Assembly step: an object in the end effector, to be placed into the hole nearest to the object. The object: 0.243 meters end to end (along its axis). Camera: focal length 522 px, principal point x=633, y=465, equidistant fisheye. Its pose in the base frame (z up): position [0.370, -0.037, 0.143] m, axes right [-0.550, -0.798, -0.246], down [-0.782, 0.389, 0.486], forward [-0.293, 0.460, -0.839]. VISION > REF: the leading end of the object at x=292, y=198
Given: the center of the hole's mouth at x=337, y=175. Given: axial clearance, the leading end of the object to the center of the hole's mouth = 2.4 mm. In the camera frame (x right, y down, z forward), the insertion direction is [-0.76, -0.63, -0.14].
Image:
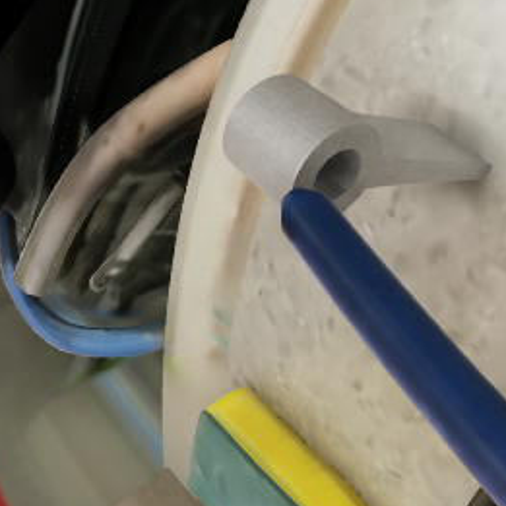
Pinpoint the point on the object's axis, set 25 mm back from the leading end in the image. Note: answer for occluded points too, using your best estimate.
x=366, y=291

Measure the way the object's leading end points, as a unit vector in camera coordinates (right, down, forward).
[-0.65, -0.74, -0.19]

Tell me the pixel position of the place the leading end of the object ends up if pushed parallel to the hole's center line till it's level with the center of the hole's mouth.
x=285, y=192

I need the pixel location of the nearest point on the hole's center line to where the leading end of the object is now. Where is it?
x=344, y=181

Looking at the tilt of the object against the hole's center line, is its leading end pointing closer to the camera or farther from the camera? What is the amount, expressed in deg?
3° closer

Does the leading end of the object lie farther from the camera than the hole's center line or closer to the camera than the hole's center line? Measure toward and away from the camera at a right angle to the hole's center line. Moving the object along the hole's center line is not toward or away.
Closer

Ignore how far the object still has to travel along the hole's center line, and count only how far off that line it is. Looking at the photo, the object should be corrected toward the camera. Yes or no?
No

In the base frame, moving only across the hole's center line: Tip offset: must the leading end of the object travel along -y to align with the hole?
Yes

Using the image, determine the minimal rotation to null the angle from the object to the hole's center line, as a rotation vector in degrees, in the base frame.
[1, -2, 9]

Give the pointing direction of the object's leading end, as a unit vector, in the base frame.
[0.99, 0.14, -0.04]

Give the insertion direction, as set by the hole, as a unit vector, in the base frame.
[0.95, 0.30, 0.00]
